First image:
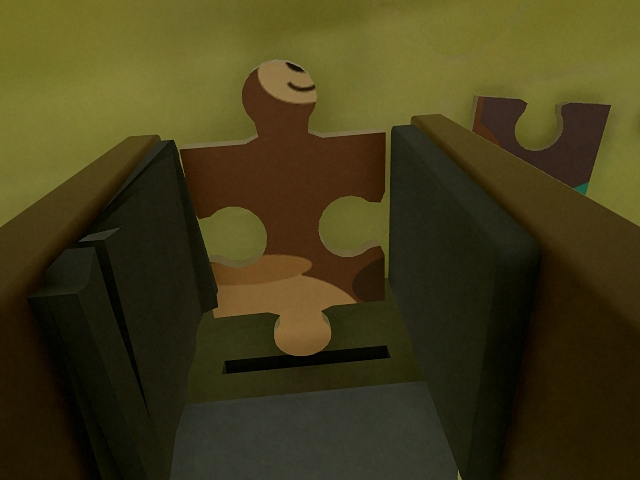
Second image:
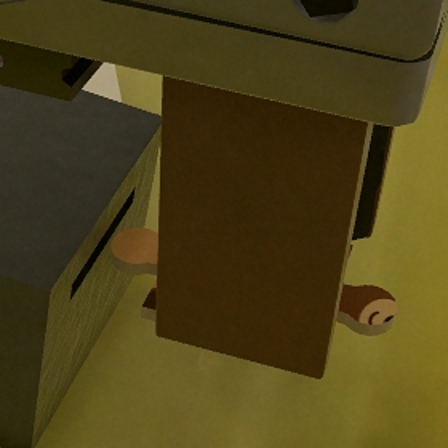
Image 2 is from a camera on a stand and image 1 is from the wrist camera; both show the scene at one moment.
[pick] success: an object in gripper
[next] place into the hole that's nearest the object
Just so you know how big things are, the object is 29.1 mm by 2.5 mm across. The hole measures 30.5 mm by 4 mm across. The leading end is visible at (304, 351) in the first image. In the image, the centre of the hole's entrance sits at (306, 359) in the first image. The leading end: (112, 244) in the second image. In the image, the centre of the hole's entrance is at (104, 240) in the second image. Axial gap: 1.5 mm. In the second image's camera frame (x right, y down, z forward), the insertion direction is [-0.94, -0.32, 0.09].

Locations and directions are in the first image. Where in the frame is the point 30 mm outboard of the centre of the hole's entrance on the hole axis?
(290, 203)
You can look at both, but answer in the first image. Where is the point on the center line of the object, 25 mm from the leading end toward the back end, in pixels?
(292, 229)
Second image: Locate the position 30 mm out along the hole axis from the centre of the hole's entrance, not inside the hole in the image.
(268, 296)
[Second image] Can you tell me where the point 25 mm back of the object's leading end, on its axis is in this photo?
(251, 280)
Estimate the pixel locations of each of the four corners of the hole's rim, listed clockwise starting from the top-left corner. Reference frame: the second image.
(135, 185), (132, 202), (69, 302), (71, 284)
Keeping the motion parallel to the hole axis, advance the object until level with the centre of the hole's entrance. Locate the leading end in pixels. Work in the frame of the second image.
(104, 241)
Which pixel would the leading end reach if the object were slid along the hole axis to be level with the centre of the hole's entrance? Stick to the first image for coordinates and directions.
(305, 358)
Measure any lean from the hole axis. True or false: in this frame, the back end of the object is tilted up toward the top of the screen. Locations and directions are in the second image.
True
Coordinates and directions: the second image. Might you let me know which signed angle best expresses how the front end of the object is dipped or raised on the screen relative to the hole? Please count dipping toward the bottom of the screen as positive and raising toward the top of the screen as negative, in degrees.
+4.4°
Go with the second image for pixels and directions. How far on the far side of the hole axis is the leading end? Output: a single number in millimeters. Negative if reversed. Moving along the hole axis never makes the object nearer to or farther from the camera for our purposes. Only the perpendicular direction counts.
0.4
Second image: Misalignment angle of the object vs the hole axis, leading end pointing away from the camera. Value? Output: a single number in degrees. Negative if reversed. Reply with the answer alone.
4.1
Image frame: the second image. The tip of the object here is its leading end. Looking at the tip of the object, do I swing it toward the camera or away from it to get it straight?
Toward
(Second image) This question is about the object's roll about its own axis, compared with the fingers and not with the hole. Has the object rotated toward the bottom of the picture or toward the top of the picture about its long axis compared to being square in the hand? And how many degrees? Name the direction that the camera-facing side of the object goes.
1.3° down
